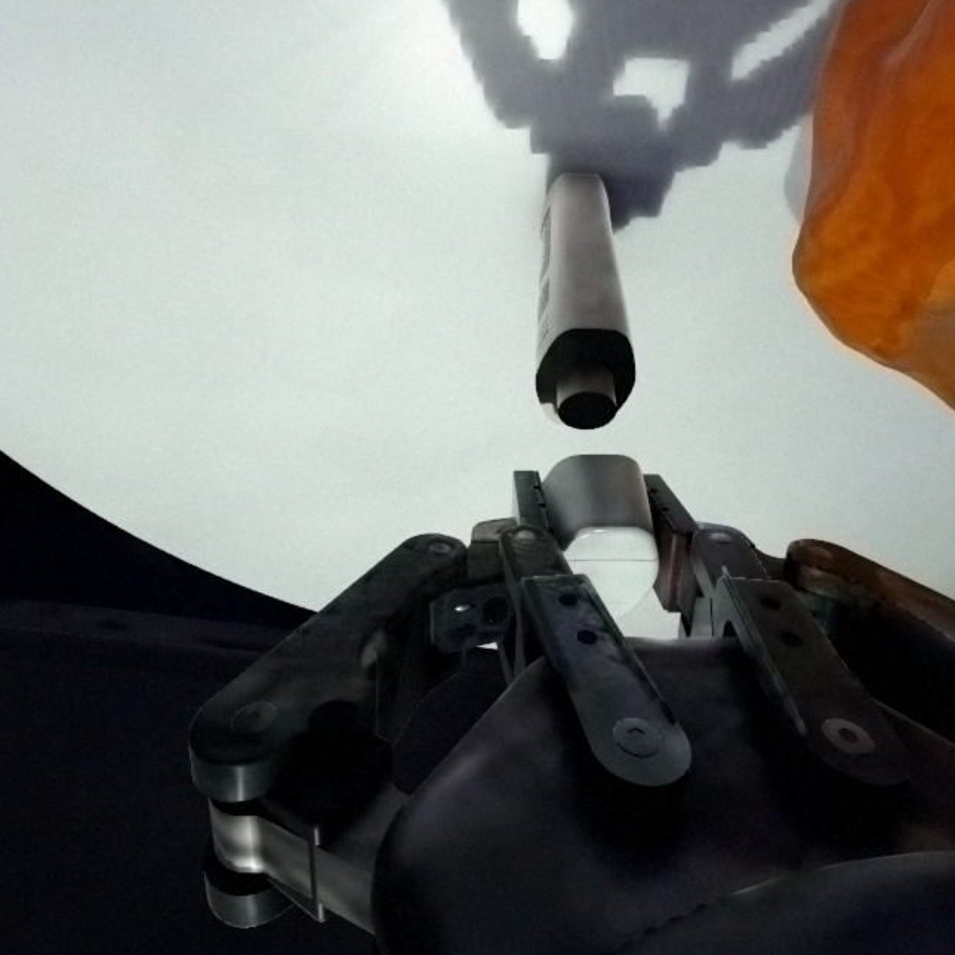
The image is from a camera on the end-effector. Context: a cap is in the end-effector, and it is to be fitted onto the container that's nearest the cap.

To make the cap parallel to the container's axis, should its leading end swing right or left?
Right

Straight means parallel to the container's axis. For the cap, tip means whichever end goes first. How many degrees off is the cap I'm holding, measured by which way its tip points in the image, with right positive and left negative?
-4°

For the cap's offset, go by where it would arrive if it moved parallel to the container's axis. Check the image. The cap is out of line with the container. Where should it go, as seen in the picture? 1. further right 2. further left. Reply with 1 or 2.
1

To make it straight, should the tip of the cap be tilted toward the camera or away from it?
The tip should be tilted 5° toward the camera.

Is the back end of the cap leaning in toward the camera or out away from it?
toward

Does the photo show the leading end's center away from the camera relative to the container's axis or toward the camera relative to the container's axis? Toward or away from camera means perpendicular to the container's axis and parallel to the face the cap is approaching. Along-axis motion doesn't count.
Away

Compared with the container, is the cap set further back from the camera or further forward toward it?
Further back
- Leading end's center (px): (588, 507)
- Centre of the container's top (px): (587, 411)
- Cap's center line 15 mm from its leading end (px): (595, 554)
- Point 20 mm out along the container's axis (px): (591, 465)
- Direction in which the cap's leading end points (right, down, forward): [-0.03, -0.69, 0.72]

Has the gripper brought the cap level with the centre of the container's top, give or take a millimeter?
No
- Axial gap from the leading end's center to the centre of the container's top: 30.6 mm
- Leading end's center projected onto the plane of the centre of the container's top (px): (582, 423)
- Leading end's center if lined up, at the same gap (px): (593, 496)
